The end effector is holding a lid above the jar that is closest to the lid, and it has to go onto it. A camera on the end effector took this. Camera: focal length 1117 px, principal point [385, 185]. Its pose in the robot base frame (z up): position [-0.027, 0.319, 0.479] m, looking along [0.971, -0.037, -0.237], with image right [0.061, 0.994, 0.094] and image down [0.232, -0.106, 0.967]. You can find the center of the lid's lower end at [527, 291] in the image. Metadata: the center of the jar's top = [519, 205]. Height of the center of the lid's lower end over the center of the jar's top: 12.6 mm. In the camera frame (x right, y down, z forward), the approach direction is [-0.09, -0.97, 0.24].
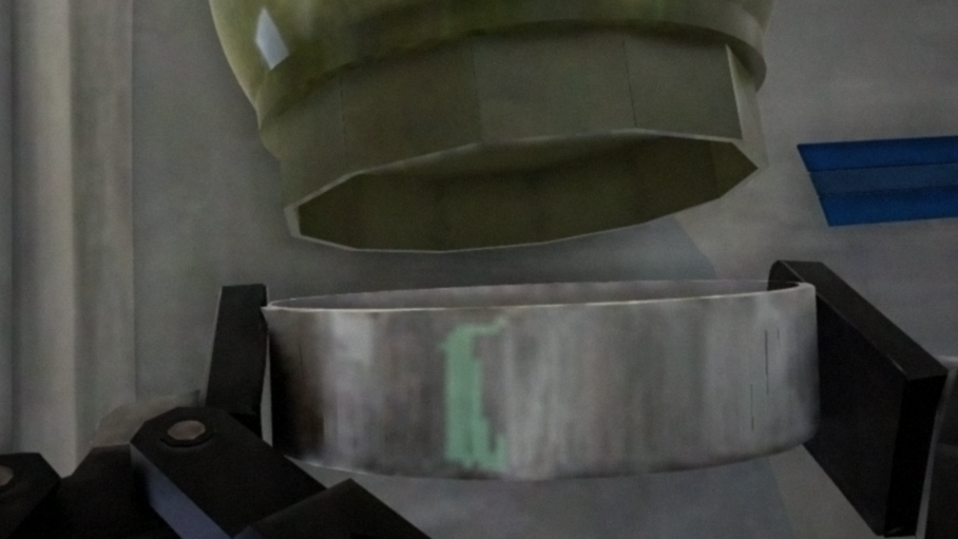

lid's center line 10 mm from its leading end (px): [530, 363]
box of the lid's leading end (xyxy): [259, 279, 813, 308]
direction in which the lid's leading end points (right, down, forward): [-0.04, -1.00, 0.06]
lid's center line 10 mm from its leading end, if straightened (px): [536, 363]
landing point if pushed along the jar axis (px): [516, 204]
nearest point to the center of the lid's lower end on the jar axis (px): [530, 291]
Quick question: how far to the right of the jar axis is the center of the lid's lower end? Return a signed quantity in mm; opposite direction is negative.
-0.4
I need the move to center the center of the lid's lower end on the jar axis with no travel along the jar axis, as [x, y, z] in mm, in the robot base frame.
[0.5, 0.5, 0.0]
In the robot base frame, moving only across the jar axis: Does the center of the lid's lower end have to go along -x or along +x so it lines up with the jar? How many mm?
0.5 mm +x
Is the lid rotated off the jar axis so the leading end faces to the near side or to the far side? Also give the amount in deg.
10° to the near side
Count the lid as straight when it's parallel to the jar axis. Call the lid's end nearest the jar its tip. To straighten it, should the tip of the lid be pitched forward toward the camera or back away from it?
The tip should be pitched back away from the camera.
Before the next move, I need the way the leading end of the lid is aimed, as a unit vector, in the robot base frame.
[-0.17, 0.06, -0.98]
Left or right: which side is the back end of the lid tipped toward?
Left
